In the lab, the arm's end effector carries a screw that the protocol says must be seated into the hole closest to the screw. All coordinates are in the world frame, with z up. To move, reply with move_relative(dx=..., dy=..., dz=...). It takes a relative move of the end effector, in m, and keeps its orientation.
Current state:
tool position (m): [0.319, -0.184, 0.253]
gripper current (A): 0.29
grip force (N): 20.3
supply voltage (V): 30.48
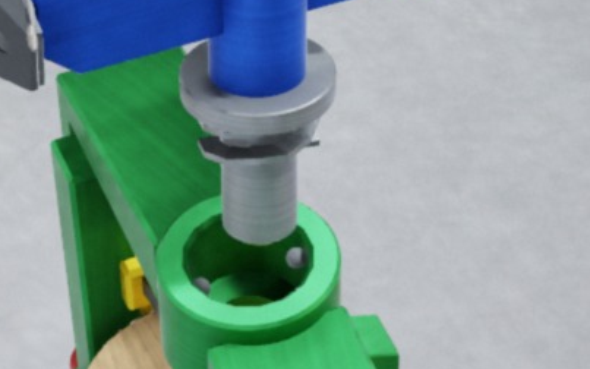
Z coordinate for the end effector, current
0.253 m
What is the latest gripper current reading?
0.29 A
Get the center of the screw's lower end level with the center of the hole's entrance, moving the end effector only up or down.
move_relative(dx=0.000, dy=0.000, dz=-0.005)
